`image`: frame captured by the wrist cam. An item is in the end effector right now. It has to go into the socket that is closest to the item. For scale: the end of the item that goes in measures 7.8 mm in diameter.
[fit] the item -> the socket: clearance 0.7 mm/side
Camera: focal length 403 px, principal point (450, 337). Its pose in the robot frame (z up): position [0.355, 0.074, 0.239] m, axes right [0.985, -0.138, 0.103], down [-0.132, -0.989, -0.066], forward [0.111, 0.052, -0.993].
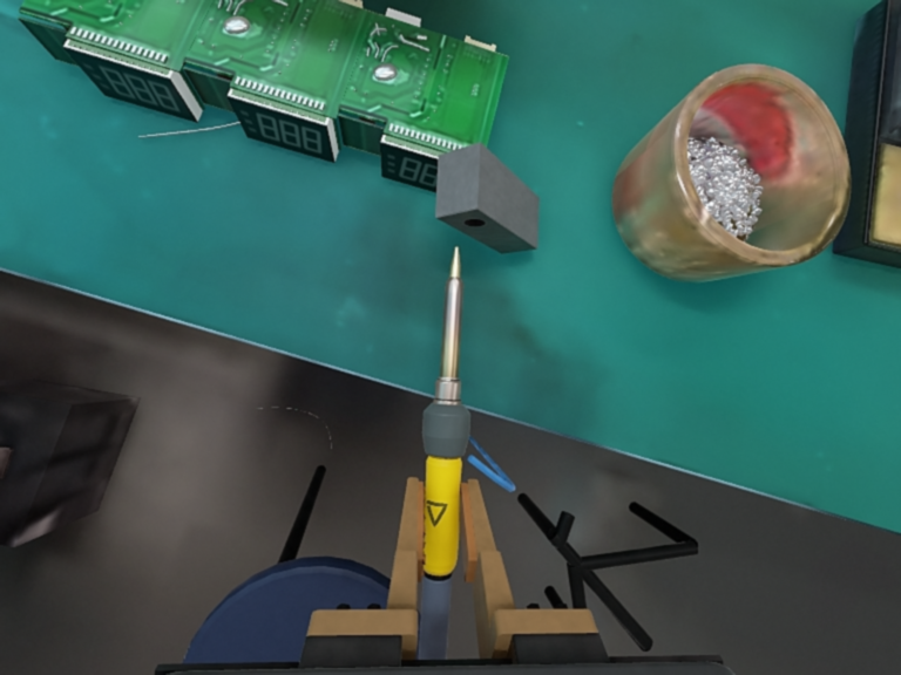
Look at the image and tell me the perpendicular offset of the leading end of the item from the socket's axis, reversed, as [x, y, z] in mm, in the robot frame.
[7.0, -1.3, 1.2]
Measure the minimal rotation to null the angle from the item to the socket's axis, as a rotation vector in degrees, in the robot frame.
[0, 0, 1]
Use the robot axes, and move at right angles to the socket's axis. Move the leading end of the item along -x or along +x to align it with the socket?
+x
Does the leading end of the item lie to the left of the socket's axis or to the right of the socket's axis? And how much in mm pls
Left, 7 mm
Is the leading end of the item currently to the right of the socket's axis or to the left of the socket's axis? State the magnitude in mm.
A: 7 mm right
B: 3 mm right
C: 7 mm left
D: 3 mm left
C
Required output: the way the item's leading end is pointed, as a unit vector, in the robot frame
[0.20, 0.98, 0.00]
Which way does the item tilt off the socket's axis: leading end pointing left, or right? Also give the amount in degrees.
Right, 1°
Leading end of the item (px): (456, 246)
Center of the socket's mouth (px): (474, 222)
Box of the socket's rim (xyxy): [464, 219, 485, 226]
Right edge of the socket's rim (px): (485, 223)
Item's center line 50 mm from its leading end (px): (449, 363)
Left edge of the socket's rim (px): (463, 222)
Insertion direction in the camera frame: [0.04, -1.00, 0.07]
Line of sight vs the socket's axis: 70°
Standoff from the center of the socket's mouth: 10 mm
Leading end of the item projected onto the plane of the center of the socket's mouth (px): (457, 222)
